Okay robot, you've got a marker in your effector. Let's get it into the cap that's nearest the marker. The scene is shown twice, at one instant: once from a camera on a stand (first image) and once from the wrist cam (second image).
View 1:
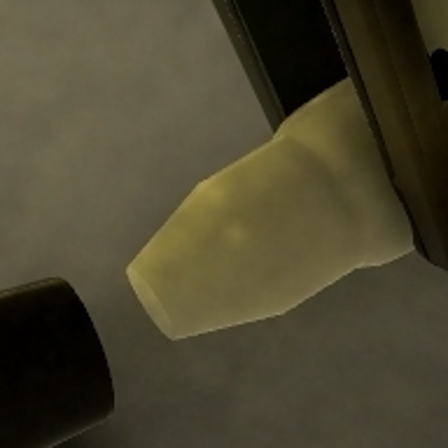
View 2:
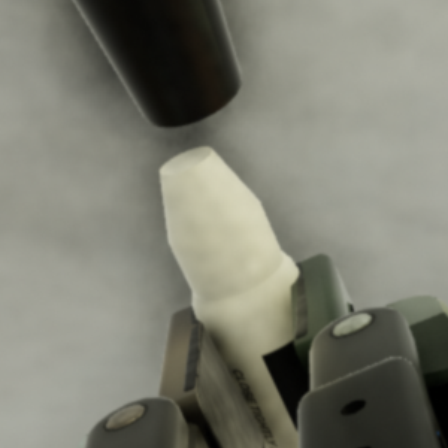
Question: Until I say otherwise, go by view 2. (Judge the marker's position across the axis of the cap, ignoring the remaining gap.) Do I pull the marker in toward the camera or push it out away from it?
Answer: Push it out away from the camera, 4.9 mm.
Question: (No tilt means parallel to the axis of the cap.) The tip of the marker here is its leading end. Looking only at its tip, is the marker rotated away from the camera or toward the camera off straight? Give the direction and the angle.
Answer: Away from the camera, 13.5°
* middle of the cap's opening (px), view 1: (78, 347)
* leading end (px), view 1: (150, 303)
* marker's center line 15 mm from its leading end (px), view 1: (283, 221)
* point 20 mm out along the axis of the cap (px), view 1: (256, 281)
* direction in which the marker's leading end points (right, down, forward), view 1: [-0.86, 0.51, -0.09]
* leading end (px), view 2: (185, 160)
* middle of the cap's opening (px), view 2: (191, 93)
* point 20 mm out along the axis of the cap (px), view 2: (240, 204)
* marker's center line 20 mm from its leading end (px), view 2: (241, 280)
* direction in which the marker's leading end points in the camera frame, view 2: [-0.36, -0.80, -0.48]
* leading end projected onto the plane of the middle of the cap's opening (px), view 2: (168, 123)
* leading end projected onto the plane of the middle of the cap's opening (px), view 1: (88, 325)
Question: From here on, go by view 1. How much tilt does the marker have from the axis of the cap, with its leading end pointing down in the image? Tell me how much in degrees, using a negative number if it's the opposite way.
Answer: 11.1
